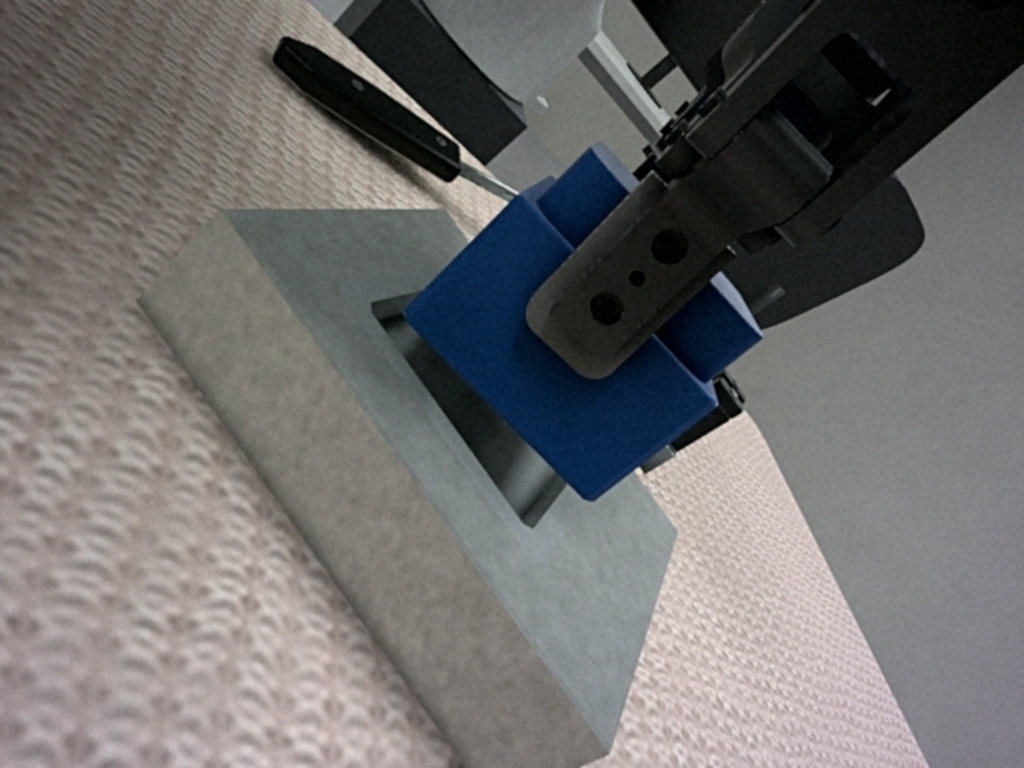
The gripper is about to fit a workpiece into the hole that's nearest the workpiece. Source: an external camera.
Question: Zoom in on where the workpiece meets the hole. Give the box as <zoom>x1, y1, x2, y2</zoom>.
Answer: <zoom>240, 210, 750, 720</zoom>
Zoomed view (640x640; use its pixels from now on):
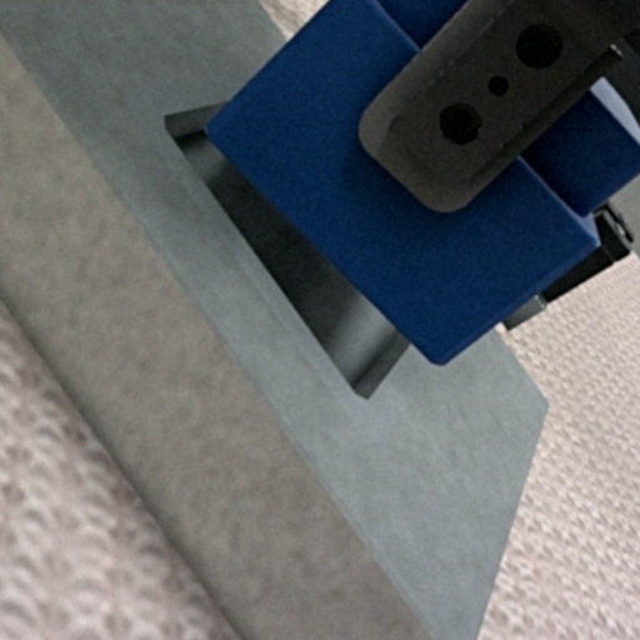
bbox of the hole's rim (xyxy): [156, 86, 443, 405]
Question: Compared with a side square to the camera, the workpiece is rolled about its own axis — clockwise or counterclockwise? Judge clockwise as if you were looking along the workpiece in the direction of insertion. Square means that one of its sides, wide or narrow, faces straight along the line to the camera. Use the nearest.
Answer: counterclockwise
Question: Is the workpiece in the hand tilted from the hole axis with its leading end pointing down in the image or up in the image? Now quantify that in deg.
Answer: down, 5°
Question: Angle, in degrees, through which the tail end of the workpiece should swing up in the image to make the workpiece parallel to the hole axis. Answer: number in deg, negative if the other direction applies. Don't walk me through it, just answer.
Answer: -5
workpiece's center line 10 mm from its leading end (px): (382, 172)
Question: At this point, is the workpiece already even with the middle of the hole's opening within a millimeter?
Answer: no
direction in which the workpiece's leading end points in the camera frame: [-0.70, 0.62, 0.35]
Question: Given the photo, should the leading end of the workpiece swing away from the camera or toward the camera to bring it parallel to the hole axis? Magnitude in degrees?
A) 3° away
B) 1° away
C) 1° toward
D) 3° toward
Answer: A
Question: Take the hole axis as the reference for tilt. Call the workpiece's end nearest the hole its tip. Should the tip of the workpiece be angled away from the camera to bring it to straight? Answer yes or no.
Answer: yes
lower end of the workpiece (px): (348, 203)
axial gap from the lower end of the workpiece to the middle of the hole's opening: 7.3 mm
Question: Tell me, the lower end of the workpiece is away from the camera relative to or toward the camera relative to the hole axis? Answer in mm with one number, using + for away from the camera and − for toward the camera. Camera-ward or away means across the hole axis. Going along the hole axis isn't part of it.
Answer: 0.5
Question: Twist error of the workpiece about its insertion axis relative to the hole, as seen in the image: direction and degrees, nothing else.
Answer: counterclockwise 11°
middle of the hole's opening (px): (320, 222)
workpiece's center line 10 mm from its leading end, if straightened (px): (385, 176)
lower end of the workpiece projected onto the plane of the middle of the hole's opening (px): (322, 222)
